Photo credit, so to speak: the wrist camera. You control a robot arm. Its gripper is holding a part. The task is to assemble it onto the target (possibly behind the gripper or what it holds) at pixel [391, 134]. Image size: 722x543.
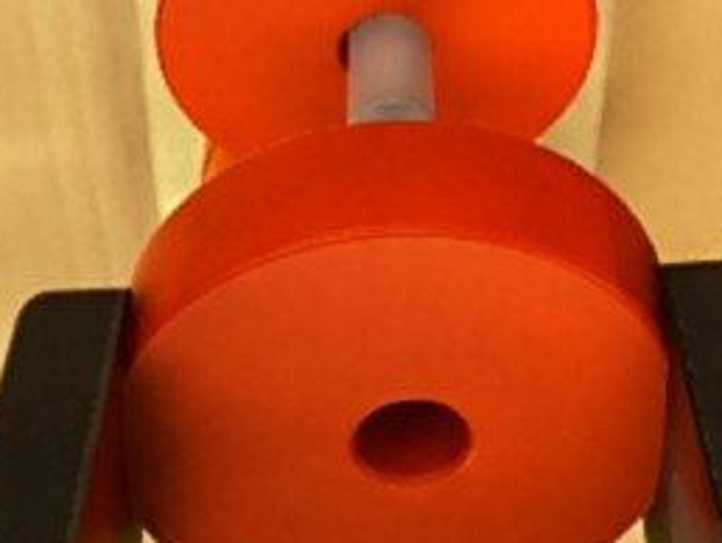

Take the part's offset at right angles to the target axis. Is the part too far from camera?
No
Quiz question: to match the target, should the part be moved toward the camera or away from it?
Away from it
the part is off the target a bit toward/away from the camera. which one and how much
toward, 2.1 mm
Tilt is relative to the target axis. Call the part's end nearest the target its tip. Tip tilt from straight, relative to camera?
6° away from the camera.
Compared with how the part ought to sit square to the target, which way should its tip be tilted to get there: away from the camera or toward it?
Toward it
